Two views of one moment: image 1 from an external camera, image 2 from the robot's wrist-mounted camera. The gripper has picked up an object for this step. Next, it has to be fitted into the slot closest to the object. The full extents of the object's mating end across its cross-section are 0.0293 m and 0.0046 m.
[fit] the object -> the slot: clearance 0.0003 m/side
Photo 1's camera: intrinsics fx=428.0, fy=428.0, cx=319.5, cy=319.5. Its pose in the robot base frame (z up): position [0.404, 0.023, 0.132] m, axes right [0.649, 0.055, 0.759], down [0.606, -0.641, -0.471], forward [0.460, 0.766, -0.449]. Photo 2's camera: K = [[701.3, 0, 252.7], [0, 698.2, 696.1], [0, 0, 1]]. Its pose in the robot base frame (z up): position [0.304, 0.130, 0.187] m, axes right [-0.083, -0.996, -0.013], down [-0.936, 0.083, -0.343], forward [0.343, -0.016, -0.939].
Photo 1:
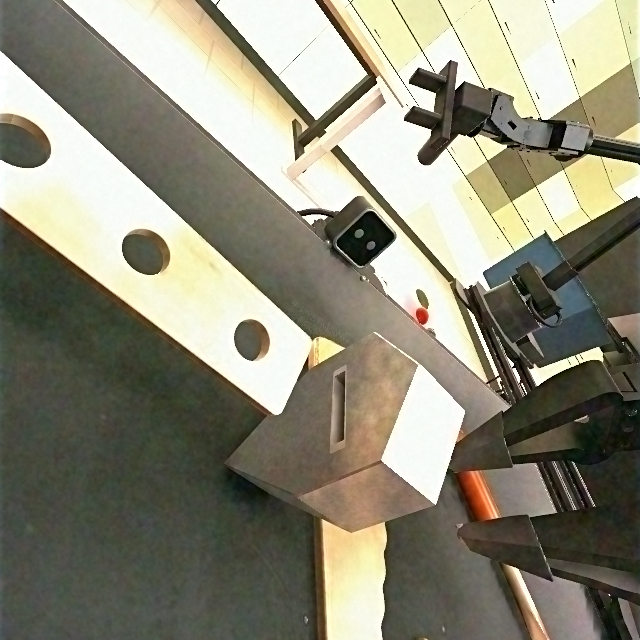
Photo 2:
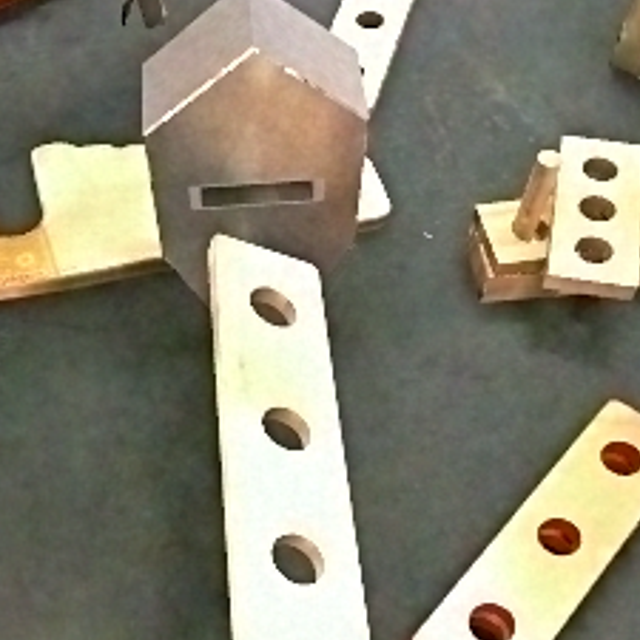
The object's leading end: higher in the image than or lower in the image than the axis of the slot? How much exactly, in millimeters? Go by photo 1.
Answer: 2.7 mm lower
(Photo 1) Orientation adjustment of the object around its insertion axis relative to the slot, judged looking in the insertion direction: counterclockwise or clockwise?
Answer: counterclockwise
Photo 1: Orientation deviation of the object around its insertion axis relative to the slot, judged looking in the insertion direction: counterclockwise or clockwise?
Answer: clockwise
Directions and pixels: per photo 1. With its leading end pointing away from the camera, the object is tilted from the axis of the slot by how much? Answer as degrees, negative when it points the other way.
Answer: 1
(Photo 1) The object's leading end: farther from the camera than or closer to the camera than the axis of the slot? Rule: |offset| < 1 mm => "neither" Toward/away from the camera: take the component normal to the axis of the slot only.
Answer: farther
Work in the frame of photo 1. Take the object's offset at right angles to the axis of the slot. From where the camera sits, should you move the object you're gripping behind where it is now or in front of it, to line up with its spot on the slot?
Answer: In front
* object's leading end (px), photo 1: (293, 378)
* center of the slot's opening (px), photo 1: (338, 405)
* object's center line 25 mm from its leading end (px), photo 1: (236, 330)
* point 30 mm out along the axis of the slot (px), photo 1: (277, 352)
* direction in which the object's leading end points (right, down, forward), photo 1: [0.64, 0.62, 0.45]
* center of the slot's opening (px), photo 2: (257, 194)
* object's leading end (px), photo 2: (263, 256)
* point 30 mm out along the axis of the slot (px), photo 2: (264, 276)
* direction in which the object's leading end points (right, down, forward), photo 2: [-0.07, -0.93, 0.35]
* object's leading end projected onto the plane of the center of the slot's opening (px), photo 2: (259, 205)
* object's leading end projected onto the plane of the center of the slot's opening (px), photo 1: (331, 409)
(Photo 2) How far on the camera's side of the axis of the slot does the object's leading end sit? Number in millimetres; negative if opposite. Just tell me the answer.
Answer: -3.1
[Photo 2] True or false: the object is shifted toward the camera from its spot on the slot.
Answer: False
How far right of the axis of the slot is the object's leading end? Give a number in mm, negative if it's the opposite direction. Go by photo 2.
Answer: 0.2
